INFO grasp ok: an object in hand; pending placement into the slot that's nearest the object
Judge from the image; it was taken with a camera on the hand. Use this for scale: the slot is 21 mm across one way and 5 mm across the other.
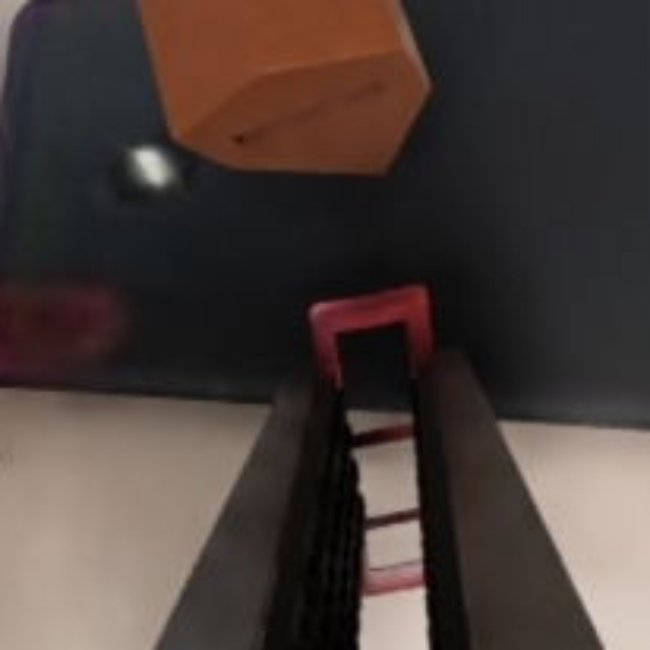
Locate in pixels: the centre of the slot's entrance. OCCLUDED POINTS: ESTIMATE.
(308,114)

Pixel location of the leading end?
(366,293)

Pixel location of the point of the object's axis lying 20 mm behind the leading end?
(393,440)

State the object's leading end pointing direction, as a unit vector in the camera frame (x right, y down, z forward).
[-0.18, -0.98, 0.09]

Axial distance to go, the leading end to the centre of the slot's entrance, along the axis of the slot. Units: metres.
0.0229 m

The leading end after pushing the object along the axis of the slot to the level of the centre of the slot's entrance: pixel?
(319,142)

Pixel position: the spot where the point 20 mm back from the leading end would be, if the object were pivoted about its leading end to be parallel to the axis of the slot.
(412,442)

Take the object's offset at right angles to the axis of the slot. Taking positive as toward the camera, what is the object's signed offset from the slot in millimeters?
-12.9 mm

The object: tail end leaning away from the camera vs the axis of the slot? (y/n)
yes
